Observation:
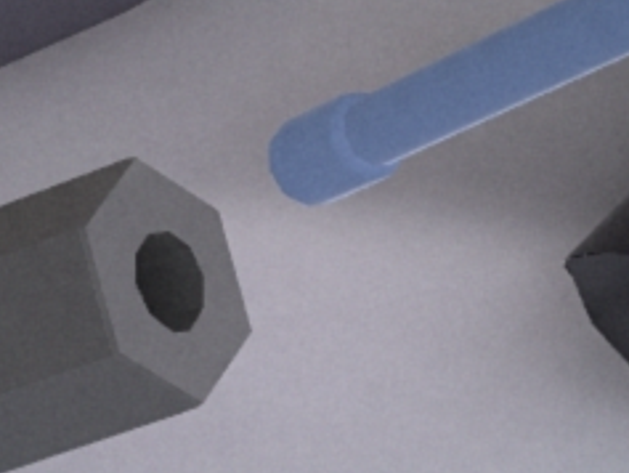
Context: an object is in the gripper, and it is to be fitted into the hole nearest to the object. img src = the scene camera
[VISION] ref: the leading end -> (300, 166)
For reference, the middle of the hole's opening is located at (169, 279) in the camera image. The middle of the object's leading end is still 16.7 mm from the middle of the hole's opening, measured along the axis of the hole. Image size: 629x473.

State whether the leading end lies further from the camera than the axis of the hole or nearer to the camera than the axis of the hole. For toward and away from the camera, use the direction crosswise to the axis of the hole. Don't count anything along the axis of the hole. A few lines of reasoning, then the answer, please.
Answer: Leading end at (300, 166), hole at (169, 279)
Gap along the axis ≈ 16.7 mm
Pushed straight in, it lands at (126, 230)
Its miss has a component of 24.4 px nearer to the camera
Scale that way ≈ 8.13 px/mm
Offset = 24.4 / 8.13 = 3.0 mm
So: nearer

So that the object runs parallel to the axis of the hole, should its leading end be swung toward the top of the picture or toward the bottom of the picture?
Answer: up

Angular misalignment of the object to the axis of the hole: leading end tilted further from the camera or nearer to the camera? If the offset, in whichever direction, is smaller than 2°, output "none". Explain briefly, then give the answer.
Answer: If it were straight, the object would be seen about 55° from end-on
It's seen about 48° from end-on
Its rear end leans 55 - 48 = 7° nearer to the camera, so its leading end points further from the camera
So: further

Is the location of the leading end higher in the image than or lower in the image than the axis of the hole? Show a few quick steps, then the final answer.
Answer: Leading end at (300, 166), hole at (169, 279)
Gap along the axis ≈ 16.7 mm
Pushed straight in, it lands at (126, 230)
Its miss has a component of 61.2 px toward the top of the picture
Scale that way ≈ 13.56 px/mm
Offset = 61.2 / 13.56 = 4.5 mm
So: higher

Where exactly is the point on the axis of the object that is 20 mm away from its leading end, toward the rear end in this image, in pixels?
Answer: (488, 69)

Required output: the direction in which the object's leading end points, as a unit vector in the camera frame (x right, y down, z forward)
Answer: [-0.66, 0.32, 0.68]

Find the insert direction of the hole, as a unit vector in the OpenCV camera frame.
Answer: [-0.77, 0.26, 0.58]
